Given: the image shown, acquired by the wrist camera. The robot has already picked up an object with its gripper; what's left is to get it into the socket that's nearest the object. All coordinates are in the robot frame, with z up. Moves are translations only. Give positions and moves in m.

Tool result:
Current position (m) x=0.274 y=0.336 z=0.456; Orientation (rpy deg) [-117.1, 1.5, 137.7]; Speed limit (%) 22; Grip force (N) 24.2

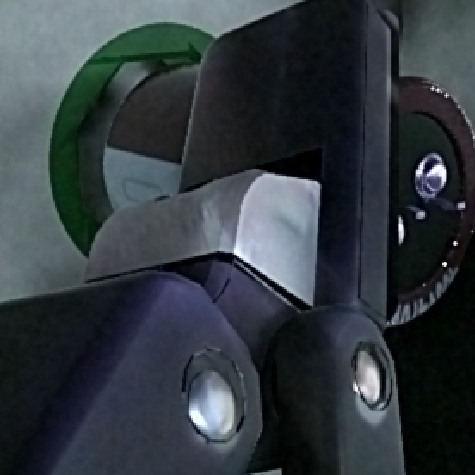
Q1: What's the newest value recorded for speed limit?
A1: 22%
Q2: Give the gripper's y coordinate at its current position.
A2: 0.336 m
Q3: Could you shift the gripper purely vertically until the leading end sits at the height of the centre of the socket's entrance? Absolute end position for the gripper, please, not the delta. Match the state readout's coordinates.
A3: x=0.274 y=0.336 z=0.449
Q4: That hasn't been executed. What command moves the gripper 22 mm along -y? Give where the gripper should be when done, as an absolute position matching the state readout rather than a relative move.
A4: x=0.274 y=0.314 z=0.456
